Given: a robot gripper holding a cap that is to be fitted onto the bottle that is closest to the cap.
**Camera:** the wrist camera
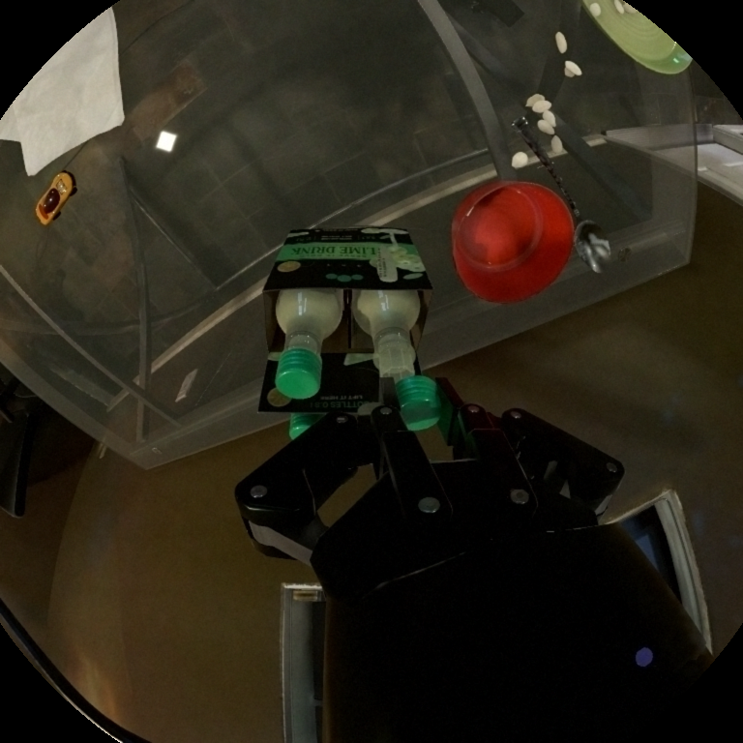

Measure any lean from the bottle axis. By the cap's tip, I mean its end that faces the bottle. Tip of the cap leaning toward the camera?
No
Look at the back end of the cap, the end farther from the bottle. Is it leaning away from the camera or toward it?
Toward it
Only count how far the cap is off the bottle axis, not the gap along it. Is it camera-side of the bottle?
No.
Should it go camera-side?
Yes.
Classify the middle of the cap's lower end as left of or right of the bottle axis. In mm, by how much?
7.9 mm right
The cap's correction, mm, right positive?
-7.9 mm
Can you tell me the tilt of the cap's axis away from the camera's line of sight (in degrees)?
46.7
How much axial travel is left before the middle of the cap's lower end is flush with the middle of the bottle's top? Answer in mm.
8.5 mm
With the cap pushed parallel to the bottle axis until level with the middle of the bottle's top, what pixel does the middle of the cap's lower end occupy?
(412, 380)
